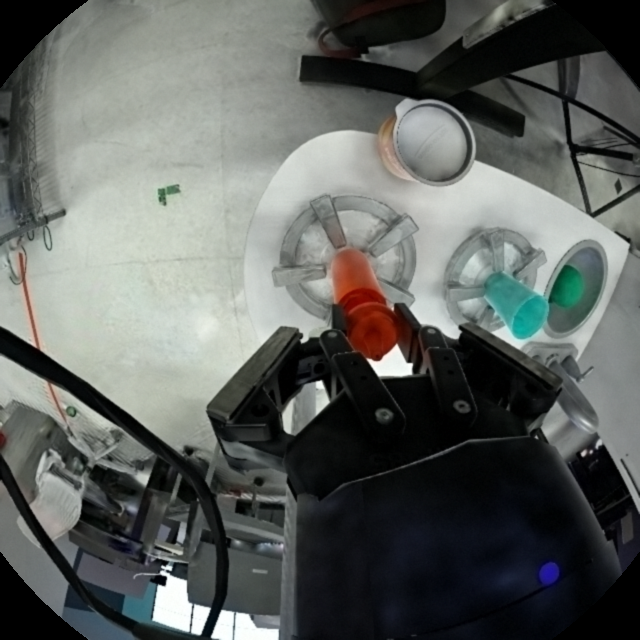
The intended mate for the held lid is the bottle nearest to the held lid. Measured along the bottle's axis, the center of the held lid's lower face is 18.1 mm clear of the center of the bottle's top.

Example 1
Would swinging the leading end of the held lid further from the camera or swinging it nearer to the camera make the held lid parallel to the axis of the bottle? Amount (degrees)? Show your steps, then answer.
If it were straight, the held lid would be seen about 36° from end-on
It's seen about 27° from end-on
Its rear end leans 36 - 27 = 9° nearer to the camera, so its leading end points further from the camera
Final answer: 9 deg nearer
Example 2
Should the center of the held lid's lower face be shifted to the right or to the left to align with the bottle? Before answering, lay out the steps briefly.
Leading end at [370, 329], bottle at [362, 314]
Gap along the axis ≈ 18.1 mm
Pushed straight on, it lands at [365, 313]
Its miss has a component of 3.4 px to the right
Scale that way ≈ 1.52 px/mm
Offset = 3.4 / 1.52 = 2.2 mm
Final answer: left
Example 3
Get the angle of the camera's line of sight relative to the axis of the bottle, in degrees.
33
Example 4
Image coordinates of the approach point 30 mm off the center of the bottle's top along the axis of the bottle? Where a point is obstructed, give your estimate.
[370, 341]
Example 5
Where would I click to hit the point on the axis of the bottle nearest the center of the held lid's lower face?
[366, 329]
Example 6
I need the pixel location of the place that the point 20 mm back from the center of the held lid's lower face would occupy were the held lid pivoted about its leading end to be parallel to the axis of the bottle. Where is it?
[376, 350]
